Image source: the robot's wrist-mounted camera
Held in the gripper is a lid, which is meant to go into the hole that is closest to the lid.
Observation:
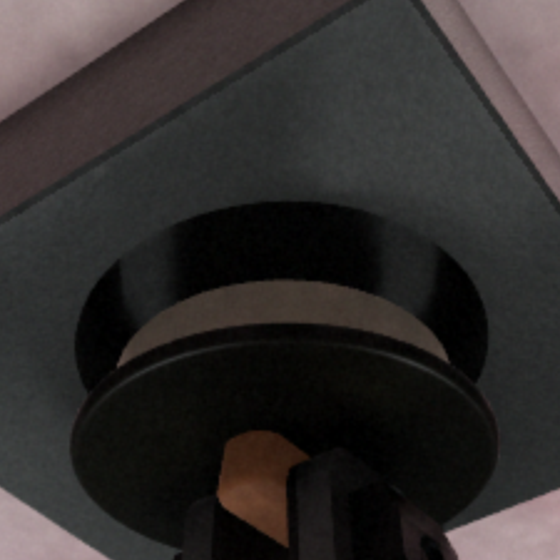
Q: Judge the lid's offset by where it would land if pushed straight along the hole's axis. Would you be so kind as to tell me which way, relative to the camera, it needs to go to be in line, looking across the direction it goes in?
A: Toward the camera
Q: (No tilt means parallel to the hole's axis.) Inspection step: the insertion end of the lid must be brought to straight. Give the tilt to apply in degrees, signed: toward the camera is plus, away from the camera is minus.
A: -5.0°
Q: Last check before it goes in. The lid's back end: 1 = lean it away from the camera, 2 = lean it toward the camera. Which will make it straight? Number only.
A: 2
